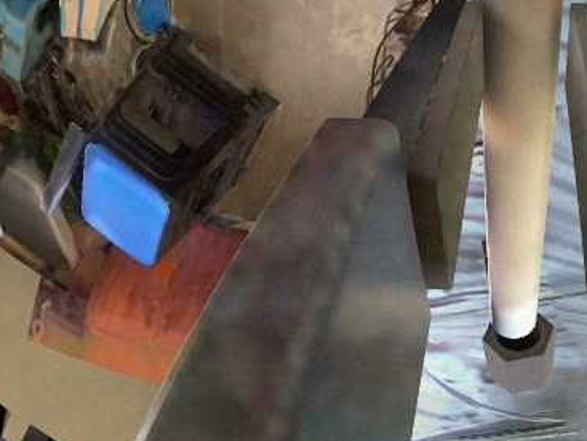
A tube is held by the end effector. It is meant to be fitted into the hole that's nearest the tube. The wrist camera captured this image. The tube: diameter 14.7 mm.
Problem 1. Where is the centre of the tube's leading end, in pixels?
(513, 319)

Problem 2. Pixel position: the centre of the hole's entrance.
(518, 332)

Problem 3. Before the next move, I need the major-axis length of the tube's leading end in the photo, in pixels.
45 px

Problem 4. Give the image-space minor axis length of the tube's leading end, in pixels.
38 px

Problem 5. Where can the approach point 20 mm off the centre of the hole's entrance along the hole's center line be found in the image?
(515, 299)

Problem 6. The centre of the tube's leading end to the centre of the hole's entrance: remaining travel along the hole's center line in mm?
11.4 mm

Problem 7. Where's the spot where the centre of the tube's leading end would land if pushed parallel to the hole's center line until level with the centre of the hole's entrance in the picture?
(515, 337)

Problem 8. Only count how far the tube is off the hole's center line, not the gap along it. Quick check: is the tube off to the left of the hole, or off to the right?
It's off to the left.

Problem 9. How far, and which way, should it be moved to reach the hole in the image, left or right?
1.2 mm right

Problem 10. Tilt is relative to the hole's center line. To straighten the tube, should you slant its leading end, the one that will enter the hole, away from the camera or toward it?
toward

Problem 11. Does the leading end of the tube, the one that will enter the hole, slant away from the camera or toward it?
away
